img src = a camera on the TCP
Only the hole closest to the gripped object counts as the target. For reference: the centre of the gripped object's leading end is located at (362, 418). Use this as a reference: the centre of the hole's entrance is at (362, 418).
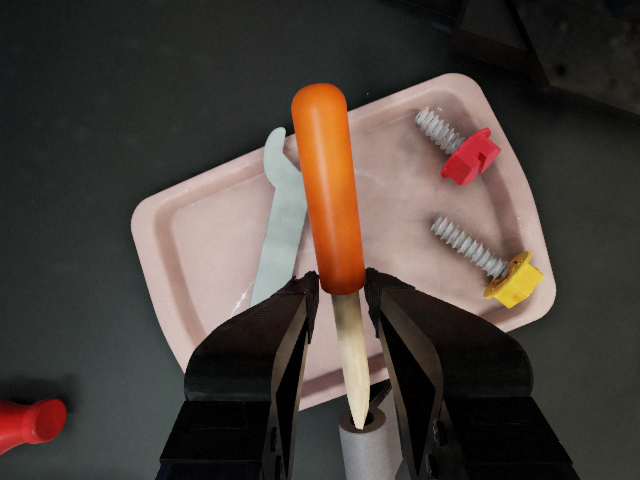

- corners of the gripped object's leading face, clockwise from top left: (361, 407), (368, 408), (363, 430), (355, 428)
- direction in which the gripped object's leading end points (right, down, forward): [0.15, 0.93, 0.34]
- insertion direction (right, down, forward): [0.14, 0.99, 0.03]
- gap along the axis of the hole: 3 mm
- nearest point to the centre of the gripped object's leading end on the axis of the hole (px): (361, 412)
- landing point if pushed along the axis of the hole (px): (363, 424)
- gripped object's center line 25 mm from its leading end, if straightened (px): (355, 370)

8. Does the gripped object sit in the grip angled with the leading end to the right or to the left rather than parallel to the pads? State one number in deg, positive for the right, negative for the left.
7

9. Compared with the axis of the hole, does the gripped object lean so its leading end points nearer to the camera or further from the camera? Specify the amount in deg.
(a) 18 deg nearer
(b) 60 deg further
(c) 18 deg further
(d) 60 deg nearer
c

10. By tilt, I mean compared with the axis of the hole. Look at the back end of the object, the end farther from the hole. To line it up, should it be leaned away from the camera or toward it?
Away

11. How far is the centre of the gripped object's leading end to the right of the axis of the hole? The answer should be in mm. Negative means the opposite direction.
0

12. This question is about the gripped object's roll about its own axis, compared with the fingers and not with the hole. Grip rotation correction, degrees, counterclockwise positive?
+20°

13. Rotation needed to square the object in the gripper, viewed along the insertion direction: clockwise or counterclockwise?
Counterclockwise

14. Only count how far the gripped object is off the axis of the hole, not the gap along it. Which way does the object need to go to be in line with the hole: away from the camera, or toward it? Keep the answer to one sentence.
It needs to go away from the camera.

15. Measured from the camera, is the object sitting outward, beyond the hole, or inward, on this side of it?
Inward
